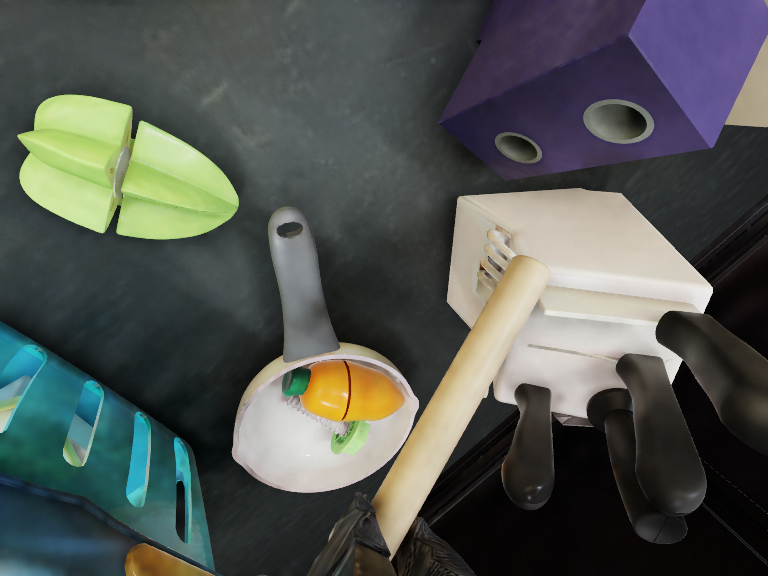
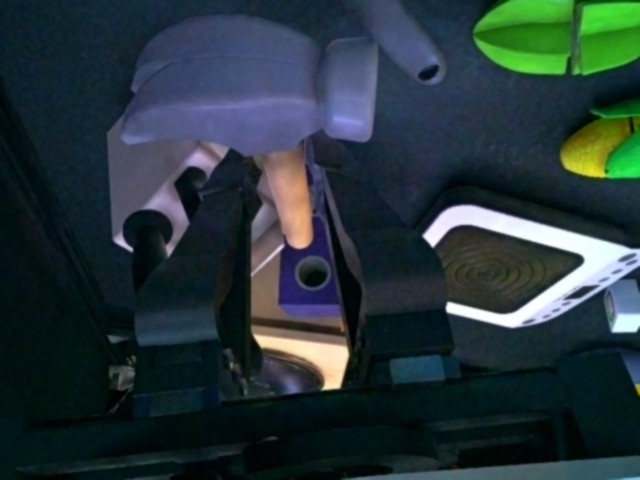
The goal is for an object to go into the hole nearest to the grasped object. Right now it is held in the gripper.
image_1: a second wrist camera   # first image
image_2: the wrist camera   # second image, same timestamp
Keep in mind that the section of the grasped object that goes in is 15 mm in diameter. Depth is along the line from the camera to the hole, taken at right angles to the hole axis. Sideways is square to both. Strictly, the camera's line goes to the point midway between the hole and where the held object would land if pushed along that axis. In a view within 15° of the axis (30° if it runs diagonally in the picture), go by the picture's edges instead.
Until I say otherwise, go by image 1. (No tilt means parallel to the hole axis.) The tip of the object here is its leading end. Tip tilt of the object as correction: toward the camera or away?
As correction, the tip should be tilted 3° toward the camera.
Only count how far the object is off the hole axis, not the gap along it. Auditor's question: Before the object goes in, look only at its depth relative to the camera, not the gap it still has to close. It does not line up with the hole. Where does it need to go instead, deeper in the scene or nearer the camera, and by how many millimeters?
Nearer the camera, 5.9 mm
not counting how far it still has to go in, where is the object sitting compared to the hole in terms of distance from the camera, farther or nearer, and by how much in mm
farther, 5.9 mm
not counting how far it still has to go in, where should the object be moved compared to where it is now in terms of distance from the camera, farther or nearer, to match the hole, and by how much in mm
nearer, 5.9 mm
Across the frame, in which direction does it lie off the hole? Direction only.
left
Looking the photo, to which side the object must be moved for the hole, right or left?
Right
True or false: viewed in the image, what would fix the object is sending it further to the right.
True
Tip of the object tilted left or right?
Right
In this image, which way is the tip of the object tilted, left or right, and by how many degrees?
Right, 2 degrees
